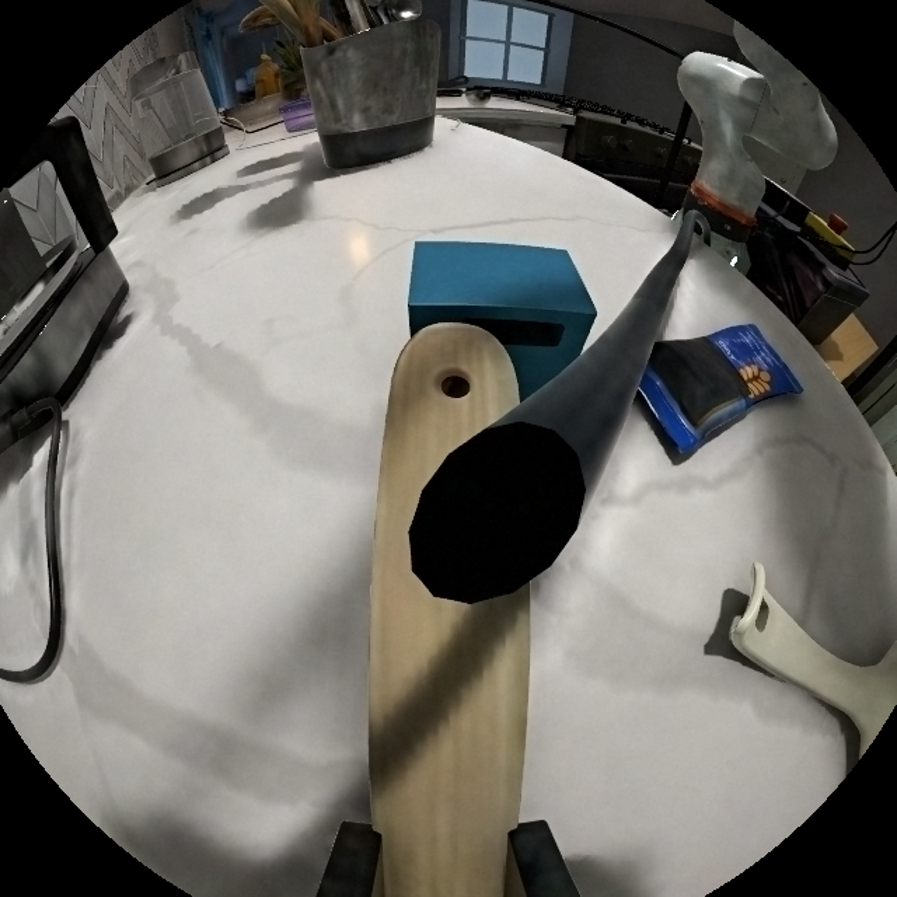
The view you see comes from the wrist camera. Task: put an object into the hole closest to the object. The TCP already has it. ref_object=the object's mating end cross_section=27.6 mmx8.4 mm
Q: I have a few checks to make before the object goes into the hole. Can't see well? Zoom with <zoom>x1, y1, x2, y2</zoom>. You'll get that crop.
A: <zoom>140, 280, 660, 800</zoom>
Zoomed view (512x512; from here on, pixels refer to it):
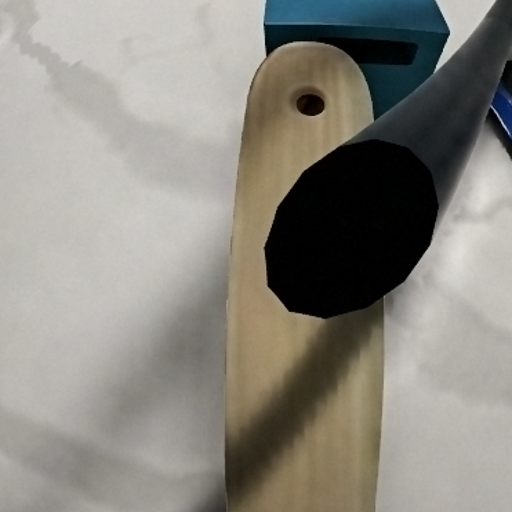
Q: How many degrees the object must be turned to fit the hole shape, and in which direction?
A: 1.7° counterclockwise
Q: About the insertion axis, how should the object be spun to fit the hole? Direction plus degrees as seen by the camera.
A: CCW 1.7°
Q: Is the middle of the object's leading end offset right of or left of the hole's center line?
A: Left
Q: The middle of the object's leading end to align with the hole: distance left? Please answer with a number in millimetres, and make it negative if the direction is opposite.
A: -14.9
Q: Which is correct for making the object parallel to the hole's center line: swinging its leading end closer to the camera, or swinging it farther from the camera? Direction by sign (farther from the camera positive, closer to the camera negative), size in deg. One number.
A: 0.4
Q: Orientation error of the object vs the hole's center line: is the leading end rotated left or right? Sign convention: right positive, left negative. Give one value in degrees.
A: 3.2
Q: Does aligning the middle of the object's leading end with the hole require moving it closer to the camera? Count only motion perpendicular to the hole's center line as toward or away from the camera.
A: No
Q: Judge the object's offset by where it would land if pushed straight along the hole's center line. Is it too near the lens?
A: Yes
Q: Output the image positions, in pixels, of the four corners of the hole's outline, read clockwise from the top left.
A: [317, 37], [419, 42], [411, 66], [315, 62]
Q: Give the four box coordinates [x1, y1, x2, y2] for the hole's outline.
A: [315, 37, 419, 66]
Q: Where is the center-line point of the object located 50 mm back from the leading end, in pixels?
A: [303, 246]
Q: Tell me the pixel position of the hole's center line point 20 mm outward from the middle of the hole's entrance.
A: [377, 107]
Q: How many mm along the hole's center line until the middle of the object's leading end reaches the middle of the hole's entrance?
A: 5.1 mm
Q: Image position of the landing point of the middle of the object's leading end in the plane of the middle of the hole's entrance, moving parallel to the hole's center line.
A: [310, 38]
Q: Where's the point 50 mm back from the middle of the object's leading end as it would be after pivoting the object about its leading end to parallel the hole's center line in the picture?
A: [318, 245]
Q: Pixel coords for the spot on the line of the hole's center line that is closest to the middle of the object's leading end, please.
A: [369, 64]
